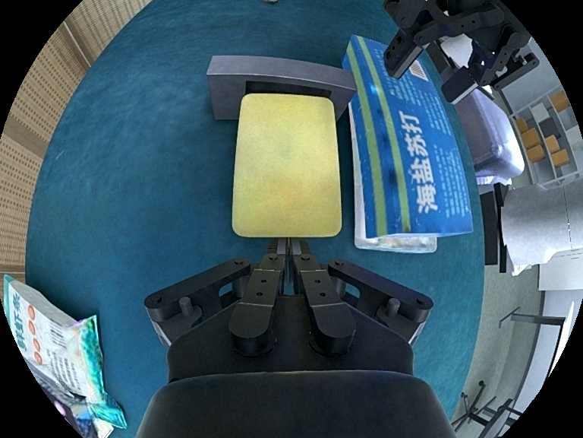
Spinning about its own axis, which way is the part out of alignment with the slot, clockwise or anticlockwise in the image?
It's out anticlockwise.

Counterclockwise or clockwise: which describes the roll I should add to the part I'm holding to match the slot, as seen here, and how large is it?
Clockwise, 4.8°.

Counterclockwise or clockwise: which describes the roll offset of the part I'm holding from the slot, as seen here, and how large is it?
Counterclockwise, 4.8°.

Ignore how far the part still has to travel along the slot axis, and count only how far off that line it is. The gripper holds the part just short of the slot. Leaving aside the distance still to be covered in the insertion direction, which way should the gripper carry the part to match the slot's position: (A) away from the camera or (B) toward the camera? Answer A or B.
A

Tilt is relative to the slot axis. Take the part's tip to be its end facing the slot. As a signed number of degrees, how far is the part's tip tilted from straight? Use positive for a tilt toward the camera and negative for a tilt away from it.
+4.1°
